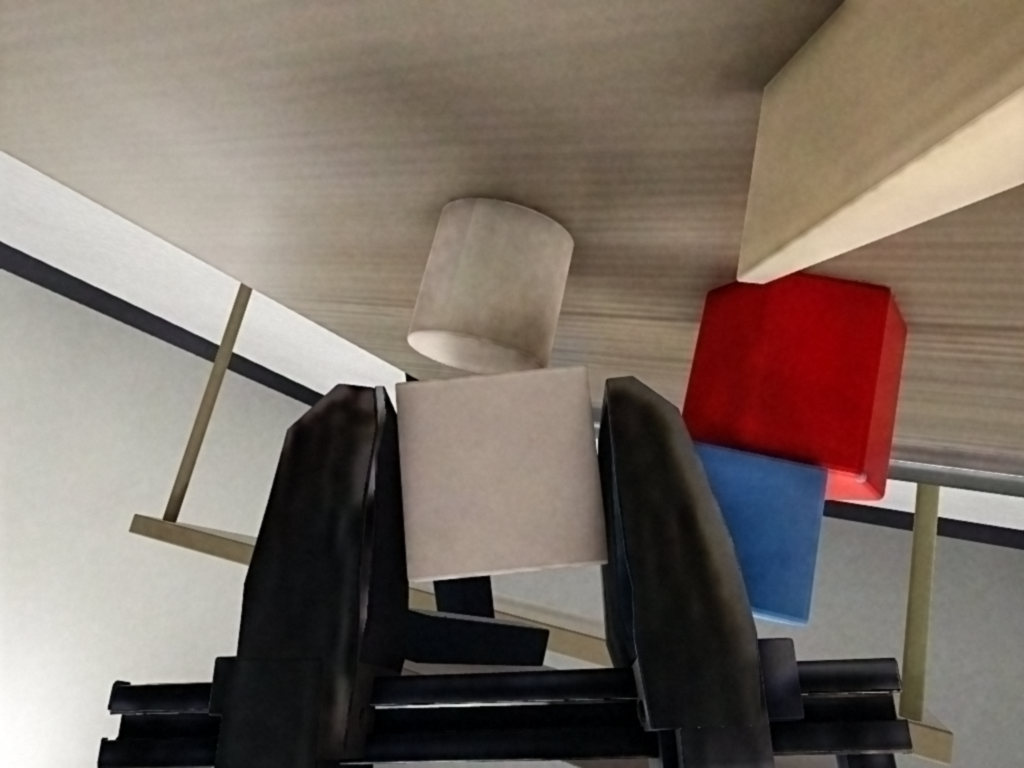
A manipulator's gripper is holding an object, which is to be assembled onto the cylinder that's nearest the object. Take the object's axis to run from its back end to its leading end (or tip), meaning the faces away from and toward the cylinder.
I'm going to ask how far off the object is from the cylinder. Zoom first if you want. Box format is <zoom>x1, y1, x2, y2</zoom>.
<zoom>300, 220, 690, 610</zoom>
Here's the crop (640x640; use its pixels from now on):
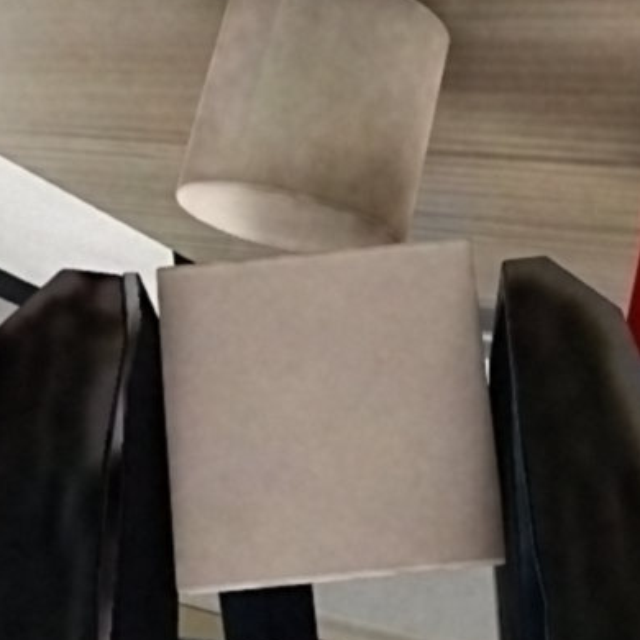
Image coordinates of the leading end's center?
(327, 314)
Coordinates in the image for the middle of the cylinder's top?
(289, 226)
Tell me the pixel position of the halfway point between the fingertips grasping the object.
(327, 318)
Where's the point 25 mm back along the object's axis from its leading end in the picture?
(348, 538)
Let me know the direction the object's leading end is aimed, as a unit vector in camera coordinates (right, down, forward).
[-0.09, -0.97, 0.22]
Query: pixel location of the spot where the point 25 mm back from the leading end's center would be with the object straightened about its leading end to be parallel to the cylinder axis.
(275, 533)
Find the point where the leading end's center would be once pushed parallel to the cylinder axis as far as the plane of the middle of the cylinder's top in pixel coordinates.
(353, 206)
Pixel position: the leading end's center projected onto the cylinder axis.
(264, 324)
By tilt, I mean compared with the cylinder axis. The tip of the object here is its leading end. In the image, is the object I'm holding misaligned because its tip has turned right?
No
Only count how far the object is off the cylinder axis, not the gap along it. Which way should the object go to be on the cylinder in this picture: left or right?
left
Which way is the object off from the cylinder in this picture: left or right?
right
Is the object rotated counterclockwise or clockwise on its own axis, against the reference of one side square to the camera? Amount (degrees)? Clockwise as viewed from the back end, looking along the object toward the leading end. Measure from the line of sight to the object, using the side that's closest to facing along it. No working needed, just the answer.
Counterclockwise, 1.5°
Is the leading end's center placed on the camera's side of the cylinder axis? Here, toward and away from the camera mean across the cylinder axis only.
Yes
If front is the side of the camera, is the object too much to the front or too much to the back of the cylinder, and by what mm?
Too much to the front, 16 mm.
